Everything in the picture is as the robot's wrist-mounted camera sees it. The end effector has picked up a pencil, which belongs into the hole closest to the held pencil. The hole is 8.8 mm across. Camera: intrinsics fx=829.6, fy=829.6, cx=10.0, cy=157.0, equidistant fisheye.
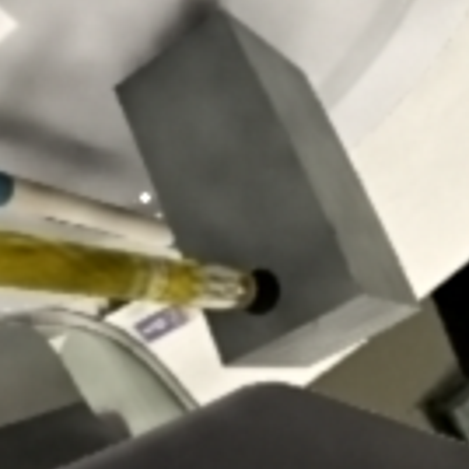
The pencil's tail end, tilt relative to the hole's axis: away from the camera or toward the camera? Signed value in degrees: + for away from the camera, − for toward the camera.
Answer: 6
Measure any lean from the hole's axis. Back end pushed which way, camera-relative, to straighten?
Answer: Toward the camera.
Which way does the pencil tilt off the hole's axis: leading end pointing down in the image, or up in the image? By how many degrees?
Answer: up, 2 degrees
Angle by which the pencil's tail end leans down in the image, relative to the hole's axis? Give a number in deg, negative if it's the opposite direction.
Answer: 2
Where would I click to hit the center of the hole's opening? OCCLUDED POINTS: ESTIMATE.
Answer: [258, 291]
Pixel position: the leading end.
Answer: [242, 289]
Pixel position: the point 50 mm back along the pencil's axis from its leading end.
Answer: [39, 263]
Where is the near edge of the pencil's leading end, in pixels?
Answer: [258, 292]
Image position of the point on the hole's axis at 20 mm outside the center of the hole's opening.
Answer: [208, 281]
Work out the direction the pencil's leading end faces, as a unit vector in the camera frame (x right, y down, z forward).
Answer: [0.74, 0.19, 0.65]
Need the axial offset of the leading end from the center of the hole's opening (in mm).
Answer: 7.6 mm
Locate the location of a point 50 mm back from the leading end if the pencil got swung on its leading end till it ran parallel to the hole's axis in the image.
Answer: [71, 255]
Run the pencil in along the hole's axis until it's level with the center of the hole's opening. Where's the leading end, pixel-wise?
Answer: [260, 292]
